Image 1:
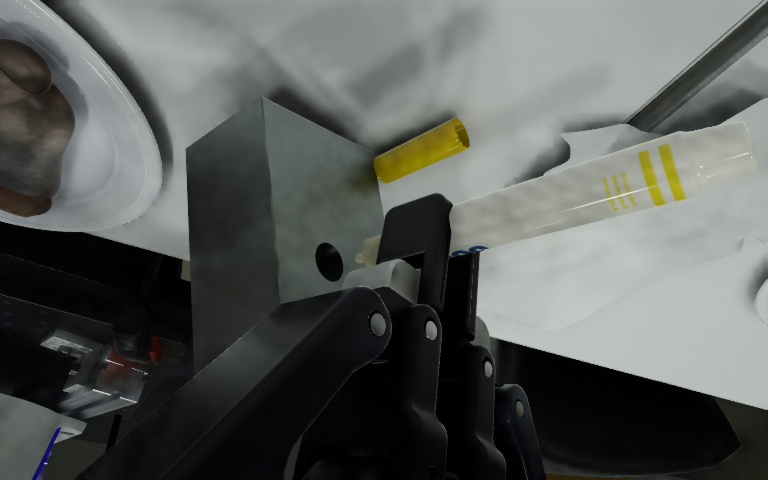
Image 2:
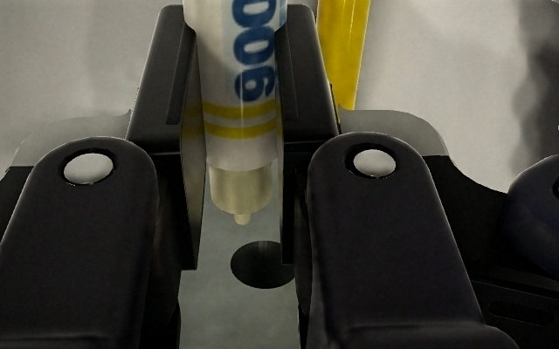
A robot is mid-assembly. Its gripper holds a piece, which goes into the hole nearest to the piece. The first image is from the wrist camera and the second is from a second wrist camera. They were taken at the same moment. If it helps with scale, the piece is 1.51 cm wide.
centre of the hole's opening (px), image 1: (329, 262)
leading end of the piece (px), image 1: (355, 259)
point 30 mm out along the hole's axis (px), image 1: (391, 238)
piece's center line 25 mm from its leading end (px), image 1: (413, 242)
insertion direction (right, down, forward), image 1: [-0.80, 0.30, 0.52]
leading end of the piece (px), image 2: (242, 222)
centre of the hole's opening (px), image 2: (265, 263)
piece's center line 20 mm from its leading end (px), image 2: (239, 141)
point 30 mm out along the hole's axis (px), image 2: (268, 152)
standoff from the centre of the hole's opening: 19 mm
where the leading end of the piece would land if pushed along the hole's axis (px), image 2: (242, 289)
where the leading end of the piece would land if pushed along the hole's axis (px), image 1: (317, 273)

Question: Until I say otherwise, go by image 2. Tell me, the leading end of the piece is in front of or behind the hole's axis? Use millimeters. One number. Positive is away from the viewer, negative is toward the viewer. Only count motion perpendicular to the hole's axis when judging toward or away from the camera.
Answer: -8

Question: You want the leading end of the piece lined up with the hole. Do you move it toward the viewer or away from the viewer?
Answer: away

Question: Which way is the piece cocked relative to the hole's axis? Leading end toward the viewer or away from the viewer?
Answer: away

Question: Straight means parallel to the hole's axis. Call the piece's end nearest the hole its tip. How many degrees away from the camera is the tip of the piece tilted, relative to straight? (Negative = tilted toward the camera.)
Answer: 5°

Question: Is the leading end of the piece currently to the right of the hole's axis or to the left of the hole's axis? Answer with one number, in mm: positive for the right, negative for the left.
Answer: -5

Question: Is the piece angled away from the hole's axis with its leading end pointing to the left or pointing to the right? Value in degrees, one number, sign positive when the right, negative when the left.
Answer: 1
